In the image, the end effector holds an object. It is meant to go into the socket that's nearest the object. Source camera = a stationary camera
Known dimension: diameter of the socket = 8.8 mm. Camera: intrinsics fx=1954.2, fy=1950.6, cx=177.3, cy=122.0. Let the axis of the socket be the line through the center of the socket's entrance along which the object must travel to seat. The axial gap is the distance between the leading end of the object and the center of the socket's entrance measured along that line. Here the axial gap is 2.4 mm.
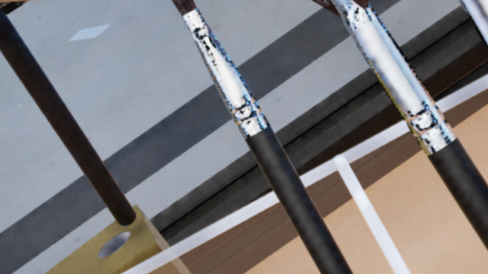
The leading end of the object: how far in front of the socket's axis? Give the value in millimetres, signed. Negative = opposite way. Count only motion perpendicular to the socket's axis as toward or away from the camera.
1.8
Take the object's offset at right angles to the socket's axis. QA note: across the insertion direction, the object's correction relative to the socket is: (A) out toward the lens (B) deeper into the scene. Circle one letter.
B
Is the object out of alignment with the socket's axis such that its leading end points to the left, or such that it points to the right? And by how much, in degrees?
left, 4°
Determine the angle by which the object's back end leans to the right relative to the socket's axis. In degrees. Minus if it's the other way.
4
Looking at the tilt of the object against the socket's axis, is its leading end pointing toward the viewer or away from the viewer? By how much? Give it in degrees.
away, 2°
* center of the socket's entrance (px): (114, 244)
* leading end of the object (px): (130, 222)
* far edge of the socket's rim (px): (110, 239)
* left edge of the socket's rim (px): (99, 256)
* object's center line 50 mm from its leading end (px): (15, 51)
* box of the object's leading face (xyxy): [121, 216, 138, 229]
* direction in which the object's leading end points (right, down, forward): [0.51, 0.80, 0.32]
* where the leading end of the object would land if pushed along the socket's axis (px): (136, 230)
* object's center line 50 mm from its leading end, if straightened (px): (1, 59)
